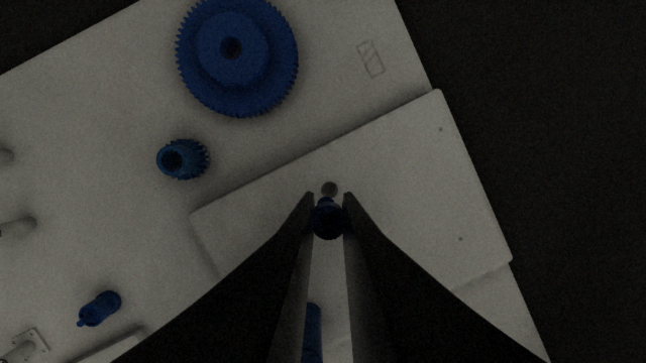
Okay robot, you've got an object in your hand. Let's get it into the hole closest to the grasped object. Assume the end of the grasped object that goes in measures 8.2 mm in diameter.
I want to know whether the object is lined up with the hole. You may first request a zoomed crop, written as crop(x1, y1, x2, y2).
crop(250, 140, 360, 250)
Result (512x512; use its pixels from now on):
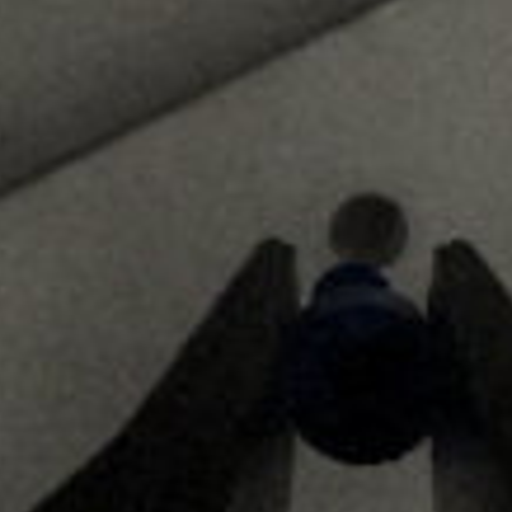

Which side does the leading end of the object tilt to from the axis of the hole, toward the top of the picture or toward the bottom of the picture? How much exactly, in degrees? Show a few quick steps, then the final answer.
Leading end at [352, 302]
20 mm back along its center line: [358, 354]
If it were straight, that would be at [360, 352]
The difference has a component of 2.0 px toward the bottom of the picture
At about 11.82 px/mm, that's 2.0 / 11.82 = 0.2 mm
Its back end leans asin(0.2 / 20) = 1° that way, so its leading end points toward the top of the picture
Answer: 1° up

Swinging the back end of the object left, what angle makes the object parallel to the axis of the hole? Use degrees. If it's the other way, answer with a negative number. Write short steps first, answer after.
Leading end at [352, 302]
20 mm back along its center line: [358, 354]
If it were straight, that would be at [360, 352]
The difference has a component of 1.9 px left
At about 12.09 px/mm, that's 1.9 / 12.09 = 0.2 mm
Its back end leans asin(0.2 / 20) = 1° that way, so its leading end points right
Answer: -1

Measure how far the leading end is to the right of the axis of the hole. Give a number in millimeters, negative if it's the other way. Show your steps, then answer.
Leading end at [352, 302], hole at [368, 232]
Gap along the axis ≈ 23.1 mm
Pushed straight in, it lands at [344, 260]
Its miss has a component of 23.7 px left
Scale that way ≈ 8.67 px/mm
Offset = 23.7 / 8.67 = 2.7 mm
Answer: -2.7

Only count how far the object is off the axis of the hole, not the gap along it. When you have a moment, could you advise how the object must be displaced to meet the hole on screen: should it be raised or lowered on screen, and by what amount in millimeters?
Raised, 3.2 mm

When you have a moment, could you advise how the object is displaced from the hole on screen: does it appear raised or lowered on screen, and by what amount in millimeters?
Lowered, 3.2 mm

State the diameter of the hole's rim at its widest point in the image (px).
78

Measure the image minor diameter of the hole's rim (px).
76

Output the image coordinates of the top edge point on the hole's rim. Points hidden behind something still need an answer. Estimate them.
[368, 193]

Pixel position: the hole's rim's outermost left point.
[329, 233]

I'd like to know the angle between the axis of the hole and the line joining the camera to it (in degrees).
9

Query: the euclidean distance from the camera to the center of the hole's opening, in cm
15.0 cm

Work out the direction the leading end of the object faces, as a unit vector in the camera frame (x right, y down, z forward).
[-0.02, -0.13, 0.99]
